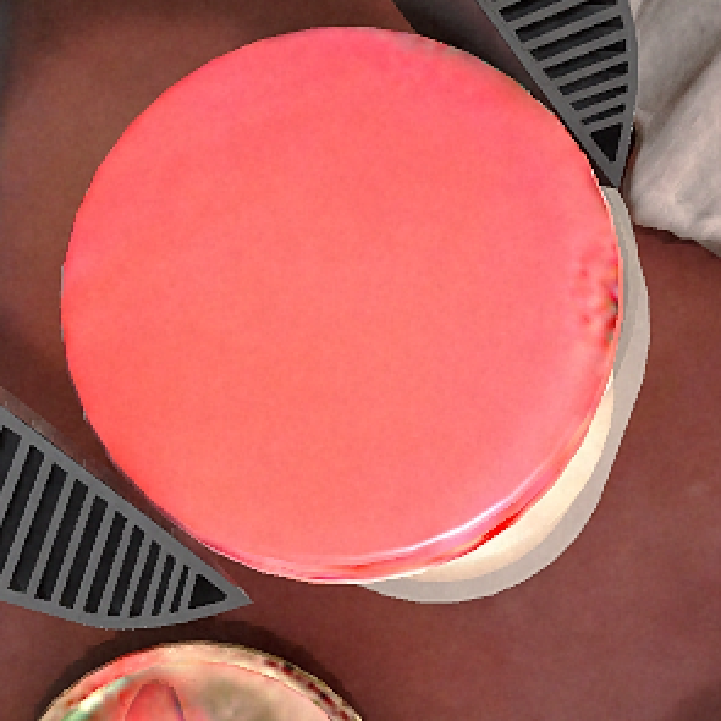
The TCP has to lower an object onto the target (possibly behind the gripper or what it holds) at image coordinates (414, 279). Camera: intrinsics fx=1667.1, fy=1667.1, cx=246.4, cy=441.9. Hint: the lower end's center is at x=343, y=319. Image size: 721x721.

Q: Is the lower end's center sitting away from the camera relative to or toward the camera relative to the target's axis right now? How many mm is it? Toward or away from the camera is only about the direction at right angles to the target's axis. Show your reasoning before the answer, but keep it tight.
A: Lower end at x=343, y=319, target at x=414, y=279
Gap along the axis ≈ 16.0 mm
Pushed straight on, it lands at x=352, y=350
Its miss has a component of 55.6 px toward the camera
Scale that way ≈ 6.58 px/mm
Offset = 55.6 / 6.58 = 8.4 mm
Answer: 8.4 mm toward
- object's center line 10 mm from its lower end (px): x=337, y=299
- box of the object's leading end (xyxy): [85, 70, 613, 582]
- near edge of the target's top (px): x=462, y=493
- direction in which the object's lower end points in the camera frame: [0.13, 0.19, 0.97]
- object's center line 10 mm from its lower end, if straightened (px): x=336, y=297
